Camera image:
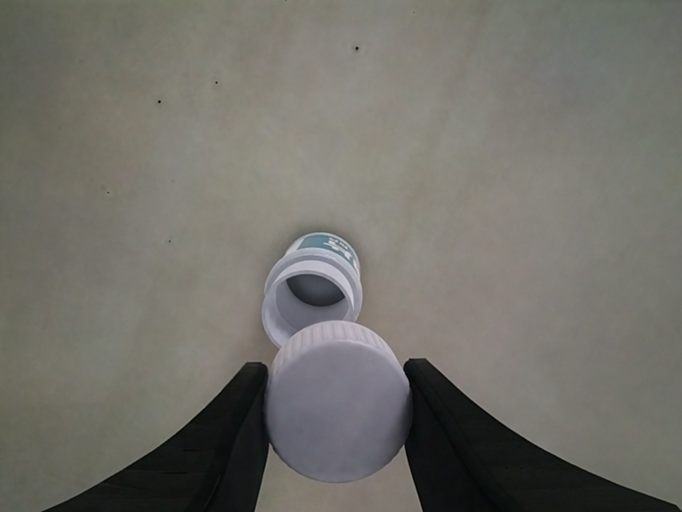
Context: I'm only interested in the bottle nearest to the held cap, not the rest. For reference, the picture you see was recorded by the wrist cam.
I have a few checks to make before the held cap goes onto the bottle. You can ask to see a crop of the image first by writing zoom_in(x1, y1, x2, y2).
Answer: zoom_in(190, 212, 490, 512)
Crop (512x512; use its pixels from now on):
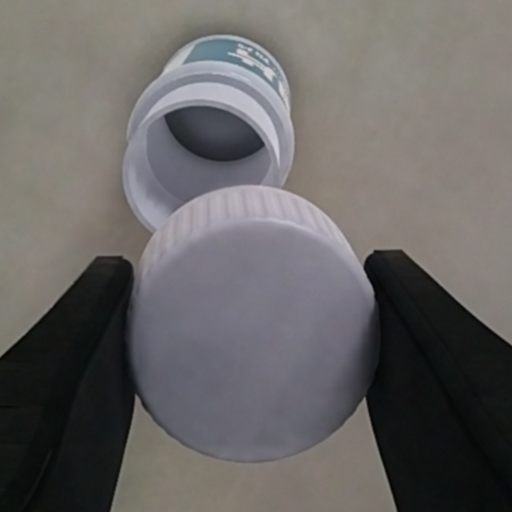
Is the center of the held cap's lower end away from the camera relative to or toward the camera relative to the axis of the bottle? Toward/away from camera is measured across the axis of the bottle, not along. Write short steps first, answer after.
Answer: Leading end at (247, 294), bottle at (200, 176)
Gap along the axis ≈ 30.1 mm
Pushed straight on, it lands at (252, 223)
Its miss has a component of 37.2 px away from the camera
Scale that way ≈ 4.84 px/mm
Offset = 37.2 / 4.84 = 7.7 mm
So: away
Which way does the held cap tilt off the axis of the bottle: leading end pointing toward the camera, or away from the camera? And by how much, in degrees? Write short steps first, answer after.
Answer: If it were straight, the held cap would be seen about 27° from end-on
It's seen about 21° from end-on
Its rear end leans 27 - 21 = 6° toward the camera, so its leading end points away from the camera
So: away, 6°
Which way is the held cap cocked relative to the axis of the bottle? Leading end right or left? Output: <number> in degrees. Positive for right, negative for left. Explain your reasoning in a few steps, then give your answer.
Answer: Leading end at (247, 294)
10 mm back along its center line: (251, 319)
If it were straight, that would be at (244, 326)
The difference has a component of 5.0 px right
At about 6.84 px/mm, that's 5.0 / 6.84 = 0.7 mm
Its rear end leans asin(0.7 / 10) = 4° that way, so its leading end points left
So: -4
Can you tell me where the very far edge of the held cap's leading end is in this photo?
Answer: (228, 401)
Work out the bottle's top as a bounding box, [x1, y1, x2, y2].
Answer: [122, 99, 279, 250]
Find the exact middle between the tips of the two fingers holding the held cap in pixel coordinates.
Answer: (248, 305)
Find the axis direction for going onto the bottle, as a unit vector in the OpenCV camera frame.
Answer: [0.02, -0.19, 0.98]
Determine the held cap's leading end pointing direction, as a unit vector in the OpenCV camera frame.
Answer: [-0.07, -0.08, 0.99]
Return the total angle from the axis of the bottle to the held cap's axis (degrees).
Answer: 8°
